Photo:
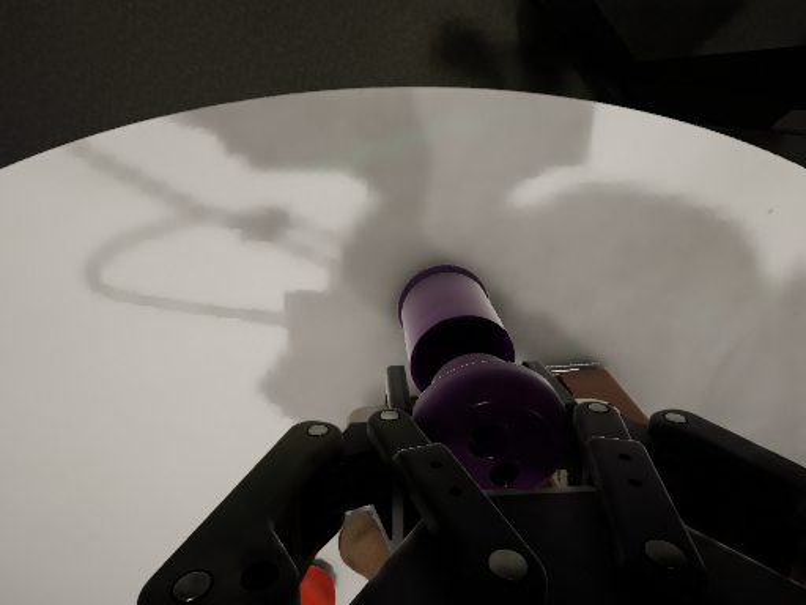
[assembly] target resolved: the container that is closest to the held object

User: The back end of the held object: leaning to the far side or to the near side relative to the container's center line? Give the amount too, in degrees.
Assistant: near side, 1 degree

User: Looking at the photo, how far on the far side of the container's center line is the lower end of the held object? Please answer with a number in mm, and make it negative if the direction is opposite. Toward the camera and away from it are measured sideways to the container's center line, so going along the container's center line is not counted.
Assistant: -10.0

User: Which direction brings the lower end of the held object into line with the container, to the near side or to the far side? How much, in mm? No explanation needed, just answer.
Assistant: far side, 10.0 mm
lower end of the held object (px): (473, 391)
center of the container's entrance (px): (462, 363)
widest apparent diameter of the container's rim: 99 px
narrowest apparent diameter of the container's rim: 83 px
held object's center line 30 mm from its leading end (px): (494, 455)
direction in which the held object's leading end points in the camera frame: [-0.05, -0.41, 0.91]
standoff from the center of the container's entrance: 32.7 mm
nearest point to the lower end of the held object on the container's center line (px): (480, 414)
